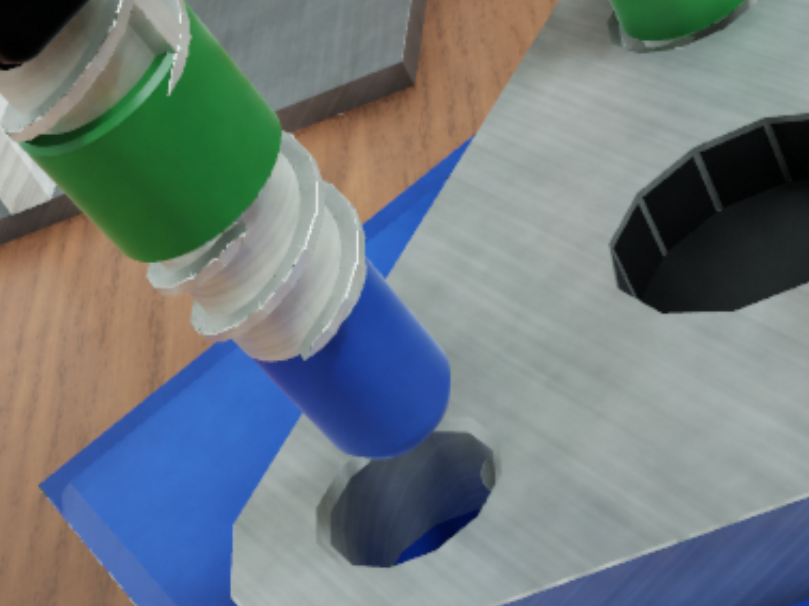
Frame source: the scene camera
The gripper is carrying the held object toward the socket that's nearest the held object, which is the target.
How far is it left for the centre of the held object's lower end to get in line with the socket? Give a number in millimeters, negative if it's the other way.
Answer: +4.2

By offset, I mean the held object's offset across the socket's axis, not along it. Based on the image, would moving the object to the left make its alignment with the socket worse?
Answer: No

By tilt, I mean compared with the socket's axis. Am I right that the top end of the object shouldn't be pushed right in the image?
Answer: No

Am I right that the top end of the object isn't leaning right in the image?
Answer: Yes

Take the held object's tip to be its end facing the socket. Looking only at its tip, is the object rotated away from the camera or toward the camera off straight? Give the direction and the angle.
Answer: Away from the camera, 5.2°
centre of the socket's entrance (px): [406, 491]
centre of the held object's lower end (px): [401, 412]
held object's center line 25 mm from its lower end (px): [276, 271]
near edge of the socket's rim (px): [438, 543]
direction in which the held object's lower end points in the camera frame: [0.54, 0.50, 0.68]
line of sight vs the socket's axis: 52.8 degrees
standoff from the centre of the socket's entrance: 10.0 mm
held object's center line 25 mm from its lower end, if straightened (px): [295, 242]
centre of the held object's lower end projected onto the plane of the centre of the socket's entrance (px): [439, 473]
